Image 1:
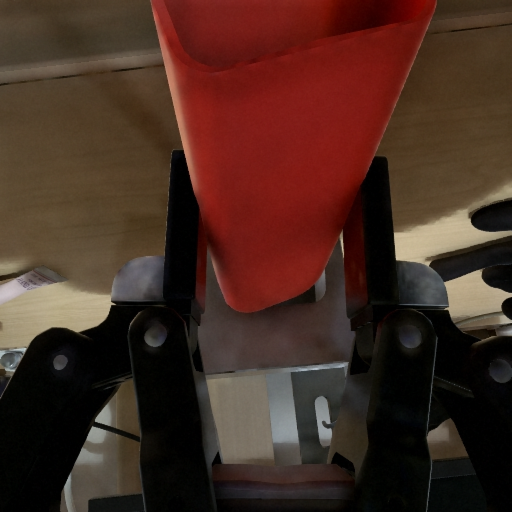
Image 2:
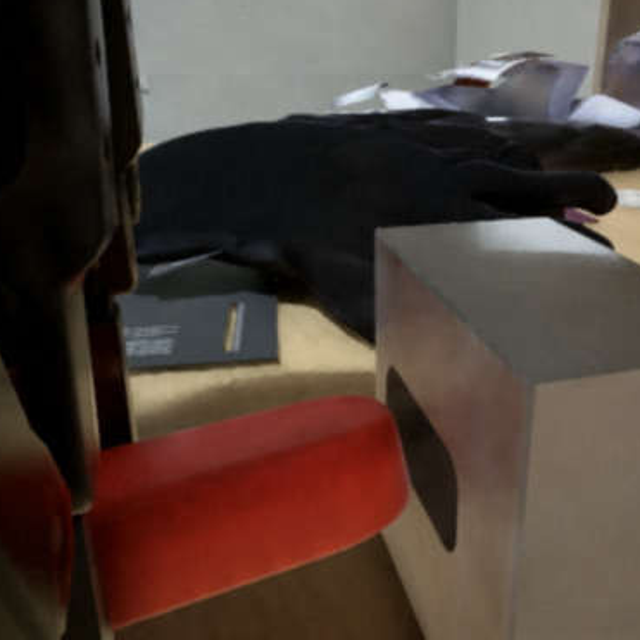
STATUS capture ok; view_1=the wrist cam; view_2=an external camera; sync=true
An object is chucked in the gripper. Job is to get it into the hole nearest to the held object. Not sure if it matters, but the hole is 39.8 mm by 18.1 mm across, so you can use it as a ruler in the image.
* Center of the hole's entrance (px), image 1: (274, 282)
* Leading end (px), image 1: (269, 288)
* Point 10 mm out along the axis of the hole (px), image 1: (275, 275)
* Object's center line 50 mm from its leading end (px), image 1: (277, 214)
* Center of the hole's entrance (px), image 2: (416, 448)
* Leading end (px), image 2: (398, 444)
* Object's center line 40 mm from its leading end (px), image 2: (150, 515)
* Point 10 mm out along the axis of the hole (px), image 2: (359, 457)
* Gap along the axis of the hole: 4.0 mm
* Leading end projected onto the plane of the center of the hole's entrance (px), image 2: (420, 440)
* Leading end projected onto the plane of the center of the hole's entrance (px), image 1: (269, 291)
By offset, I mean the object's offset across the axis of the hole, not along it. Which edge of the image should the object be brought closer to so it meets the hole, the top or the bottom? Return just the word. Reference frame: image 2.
bottom
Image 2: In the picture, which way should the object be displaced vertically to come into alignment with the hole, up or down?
Down
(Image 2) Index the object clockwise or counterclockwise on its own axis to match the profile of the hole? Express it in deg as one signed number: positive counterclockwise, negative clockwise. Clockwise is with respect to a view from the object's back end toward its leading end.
-17
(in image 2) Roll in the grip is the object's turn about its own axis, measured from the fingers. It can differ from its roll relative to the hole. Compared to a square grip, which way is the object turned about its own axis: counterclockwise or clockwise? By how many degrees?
Counterclockwise, 22°
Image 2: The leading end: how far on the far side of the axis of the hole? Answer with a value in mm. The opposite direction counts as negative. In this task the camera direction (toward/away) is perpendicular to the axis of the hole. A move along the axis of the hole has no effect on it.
-3.8
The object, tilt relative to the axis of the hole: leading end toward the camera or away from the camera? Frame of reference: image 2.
Toward
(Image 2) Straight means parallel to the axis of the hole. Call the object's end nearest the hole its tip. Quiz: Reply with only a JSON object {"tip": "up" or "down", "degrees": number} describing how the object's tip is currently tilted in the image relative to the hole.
{"tip": "up", "degrees": 7}
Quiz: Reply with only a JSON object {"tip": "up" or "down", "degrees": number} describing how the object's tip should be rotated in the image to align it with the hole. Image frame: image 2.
{"tip": "down", "degrees": 7}
